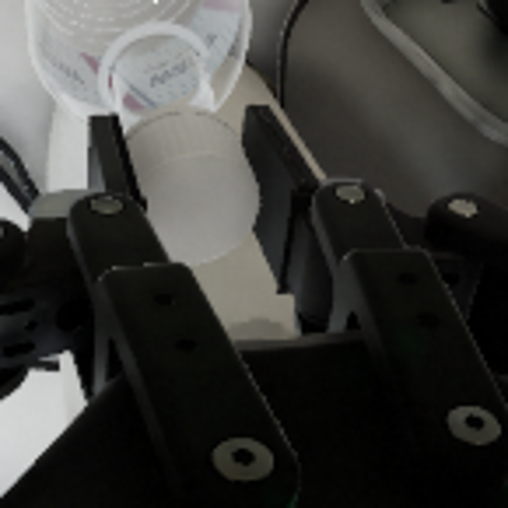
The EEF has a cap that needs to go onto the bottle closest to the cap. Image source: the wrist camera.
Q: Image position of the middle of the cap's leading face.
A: (177, 163)

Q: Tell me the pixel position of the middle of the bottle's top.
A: (167, 110)

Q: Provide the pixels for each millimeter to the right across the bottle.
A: 4.4

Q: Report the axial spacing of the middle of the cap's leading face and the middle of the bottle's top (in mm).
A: 19.2

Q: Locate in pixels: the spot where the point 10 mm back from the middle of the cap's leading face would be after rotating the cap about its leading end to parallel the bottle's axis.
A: (186, 190)

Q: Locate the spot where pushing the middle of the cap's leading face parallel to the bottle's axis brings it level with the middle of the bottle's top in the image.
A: (162, 118)
